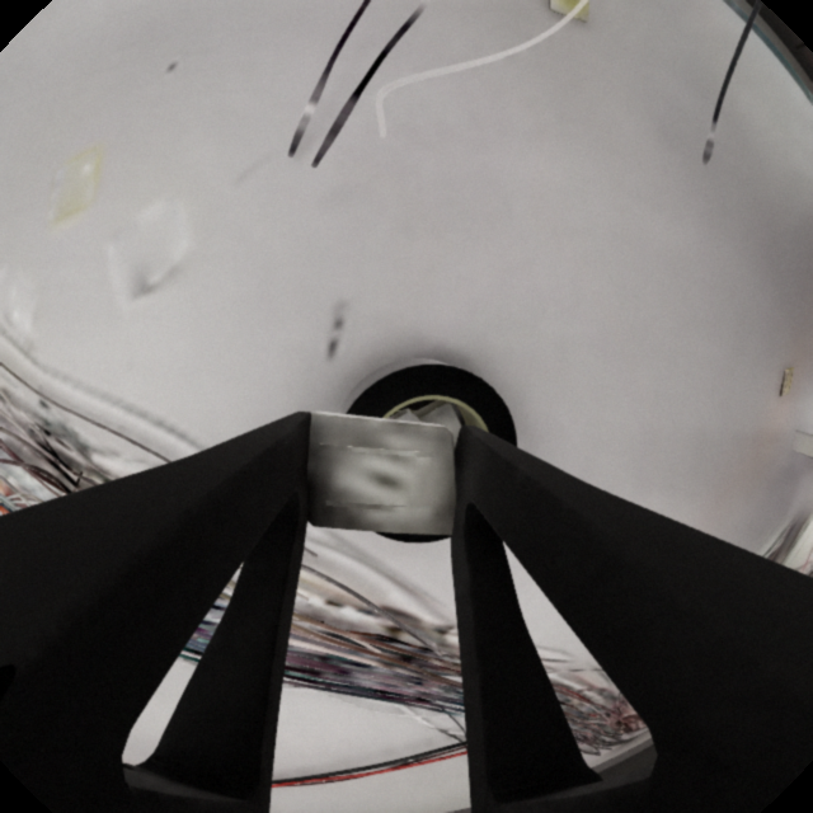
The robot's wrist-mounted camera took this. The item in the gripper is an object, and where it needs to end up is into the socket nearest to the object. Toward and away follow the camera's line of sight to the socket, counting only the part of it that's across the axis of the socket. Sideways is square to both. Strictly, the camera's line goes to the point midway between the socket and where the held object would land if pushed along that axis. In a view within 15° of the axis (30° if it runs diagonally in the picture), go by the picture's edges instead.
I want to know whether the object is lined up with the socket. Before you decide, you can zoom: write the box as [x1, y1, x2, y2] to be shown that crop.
[150, 180, 610, 640]
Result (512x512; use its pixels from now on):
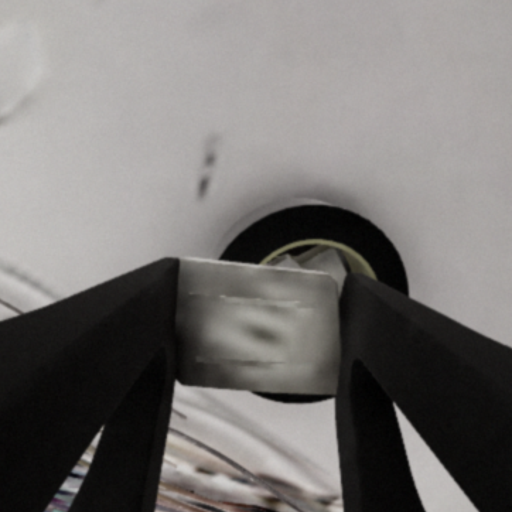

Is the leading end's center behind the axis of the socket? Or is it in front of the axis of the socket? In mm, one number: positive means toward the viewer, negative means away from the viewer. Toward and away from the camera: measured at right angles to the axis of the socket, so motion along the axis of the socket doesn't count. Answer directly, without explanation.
+18.3

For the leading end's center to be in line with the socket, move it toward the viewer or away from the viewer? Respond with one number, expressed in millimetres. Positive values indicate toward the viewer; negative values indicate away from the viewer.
-18.3

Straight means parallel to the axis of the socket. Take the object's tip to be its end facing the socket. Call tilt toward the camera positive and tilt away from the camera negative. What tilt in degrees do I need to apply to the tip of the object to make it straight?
+11.8°

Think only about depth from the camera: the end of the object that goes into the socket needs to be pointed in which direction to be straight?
Toward the camera

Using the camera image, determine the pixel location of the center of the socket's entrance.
(312,313)

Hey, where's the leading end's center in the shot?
(258,321)

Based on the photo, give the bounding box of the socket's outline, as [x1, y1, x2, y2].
[242, 243, 377, 374]

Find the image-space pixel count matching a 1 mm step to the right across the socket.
3.8

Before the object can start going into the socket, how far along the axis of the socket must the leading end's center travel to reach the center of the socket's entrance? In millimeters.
32.1 mm

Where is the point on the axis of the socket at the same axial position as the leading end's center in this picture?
(352,368)

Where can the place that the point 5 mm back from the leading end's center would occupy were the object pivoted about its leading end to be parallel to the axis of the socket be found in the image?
(262,332)
